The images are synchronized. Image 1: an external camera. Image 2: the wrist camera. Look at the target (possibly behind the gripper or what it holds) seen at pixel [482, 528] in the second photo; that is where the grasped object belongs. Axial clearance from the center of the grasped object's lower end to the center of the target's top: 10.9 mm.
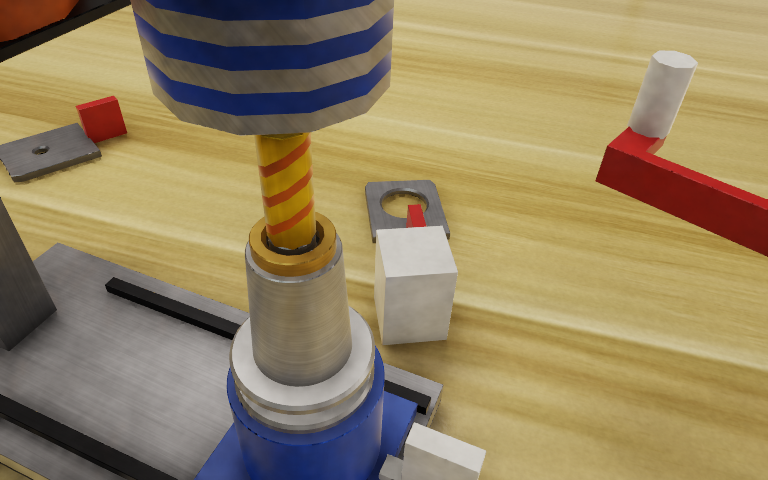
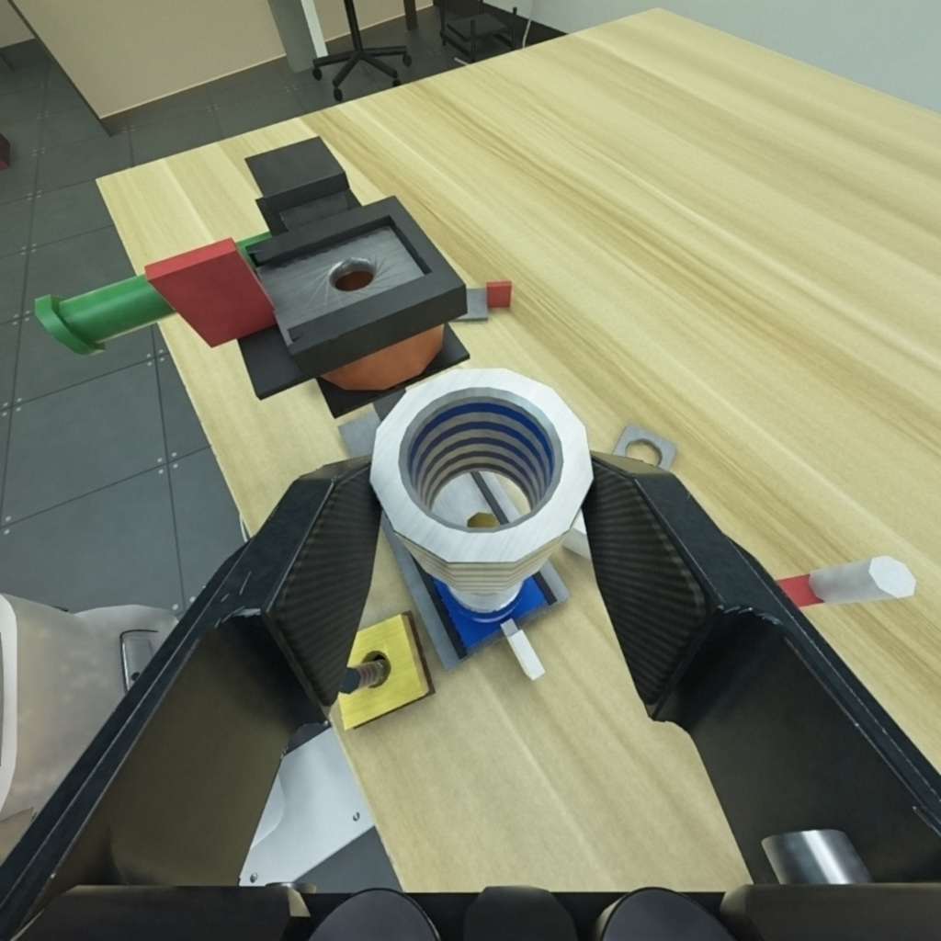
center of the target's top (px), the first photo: (282, 124)
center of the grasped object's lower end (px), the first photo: (274, 77)
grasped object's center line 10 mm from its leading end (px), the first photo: (270, 29)
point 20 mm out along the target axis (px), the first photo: (273, 34)
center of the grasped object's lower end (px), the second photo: (480, 517)
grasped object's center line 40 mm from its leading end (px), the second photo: (480, 461)
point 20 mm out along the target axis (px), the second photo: (482, 509)
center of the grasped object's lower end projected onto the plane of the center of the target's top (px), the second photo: (481, 527)
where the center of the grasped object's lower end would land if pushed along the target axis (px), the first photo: (279, 124)
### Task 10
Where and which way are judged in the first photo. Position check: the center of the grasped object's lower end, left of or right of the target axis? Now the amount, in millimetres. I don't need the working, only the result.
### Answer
left, 0.6 mm
